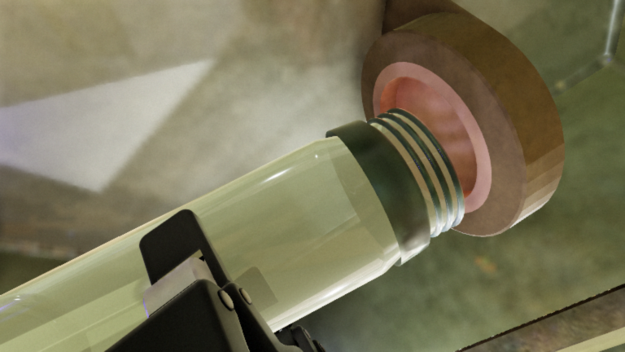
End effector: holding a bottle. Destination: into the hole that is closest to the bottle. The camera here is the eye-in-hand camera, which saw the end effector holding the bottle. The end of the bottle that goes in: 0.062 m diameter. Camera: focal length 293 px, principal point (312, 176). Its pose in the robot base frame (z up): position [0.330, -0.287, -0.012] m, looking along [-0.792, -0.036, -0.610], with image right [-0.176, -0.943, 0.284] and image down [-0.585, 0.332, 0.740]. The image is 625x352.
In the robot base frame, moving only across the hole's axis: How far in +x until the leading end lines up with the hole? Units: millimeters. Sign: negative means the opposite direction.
7

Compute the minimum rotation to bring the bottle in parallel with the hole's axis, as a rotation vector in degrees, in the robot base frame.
[5, 1, -3]

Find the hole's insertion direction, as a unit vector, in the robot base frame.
[0.00, -0.98, -0.20]

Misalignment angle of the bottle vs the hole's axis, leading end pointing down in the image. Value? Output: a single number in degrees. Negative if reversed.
3

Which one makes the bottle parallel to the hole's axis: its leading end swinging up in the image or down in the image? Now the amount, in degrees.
3° up

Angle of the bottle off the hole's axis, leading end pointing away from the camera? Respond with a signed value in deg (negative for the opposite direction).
-5

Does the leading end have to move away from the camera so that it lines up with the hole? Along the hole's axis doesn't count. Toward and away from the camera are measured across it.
No

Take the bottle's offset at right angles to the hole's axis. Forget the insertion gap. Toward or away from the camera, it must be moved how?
Toward the camera

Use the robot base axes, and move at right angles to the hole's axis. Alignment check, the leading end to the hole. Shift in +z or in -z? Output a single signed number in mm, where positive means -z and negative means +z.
7

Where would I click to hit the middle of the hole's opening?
(420, 142)

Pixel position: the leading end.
(418, 167)

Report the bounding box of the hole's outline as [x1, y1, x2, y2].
[380, 76, 476, 201]

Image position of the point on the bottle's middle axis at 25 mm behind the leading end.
(373, 190)

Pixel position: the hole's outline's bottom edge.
(457, 201)

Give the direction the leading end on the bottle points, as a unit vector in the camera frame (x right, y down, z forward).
[0.89, -0.45, 0.07]

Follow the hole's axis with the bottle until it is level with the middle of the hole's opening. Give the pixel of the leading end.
(428, 161)

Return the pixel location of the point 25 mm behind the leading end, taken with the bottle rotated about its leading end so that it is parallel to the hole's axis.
(375, 192)
